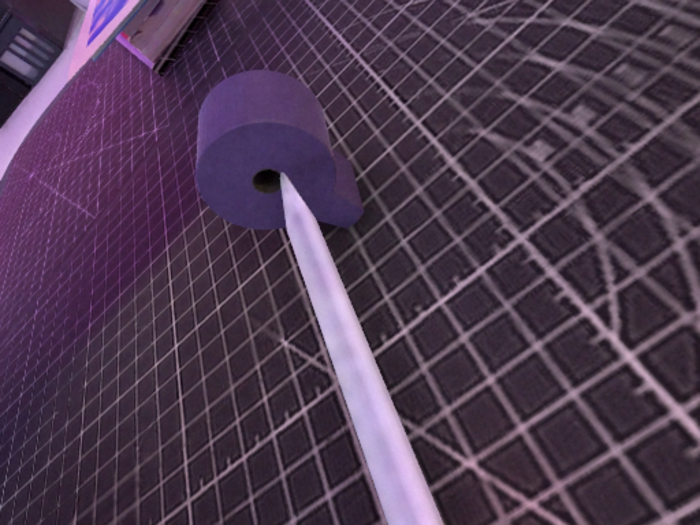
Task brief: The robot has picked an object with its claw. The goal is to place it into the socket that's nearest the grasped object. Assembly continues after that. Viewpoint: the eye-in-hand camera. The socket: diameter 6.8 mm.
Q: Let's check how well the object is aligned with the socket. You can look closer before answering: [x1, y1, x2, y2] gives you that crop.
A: [210, 120, 360, 270]
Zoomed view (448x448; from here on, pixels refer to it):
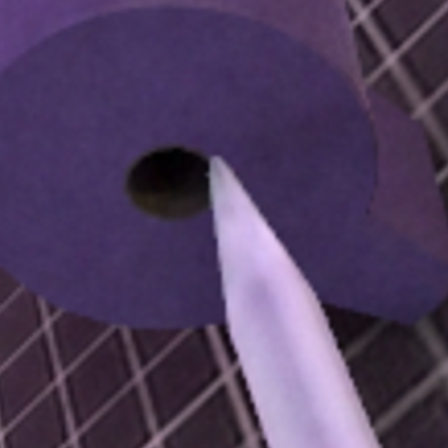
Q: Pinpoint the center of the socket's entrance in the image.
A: (173,183)
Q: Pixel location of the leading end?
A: (214,160)
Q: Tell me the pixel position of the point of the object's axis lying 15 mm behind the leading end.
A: (262,284)
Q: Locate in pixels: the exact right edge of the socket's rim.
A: (218,179)
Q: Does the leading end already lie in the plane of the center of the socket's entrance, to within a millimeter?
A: Yes
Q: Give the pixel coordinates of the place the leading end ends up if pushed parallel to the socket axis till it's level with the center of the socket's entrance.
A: (214,154)
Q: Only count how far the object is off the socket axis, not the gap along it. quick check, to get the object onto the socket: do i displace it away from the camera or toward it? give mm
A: away from the camera, 2.5 mm
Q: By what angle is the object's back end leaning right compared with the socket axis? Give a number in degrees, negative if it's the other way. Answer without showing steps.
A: 8
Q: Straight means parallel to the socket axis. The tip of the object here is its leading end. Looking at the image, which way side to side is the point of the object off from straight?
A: Left
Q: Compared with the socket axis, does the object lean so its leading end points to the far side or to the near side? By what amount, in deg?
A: 4 degrees to the far side
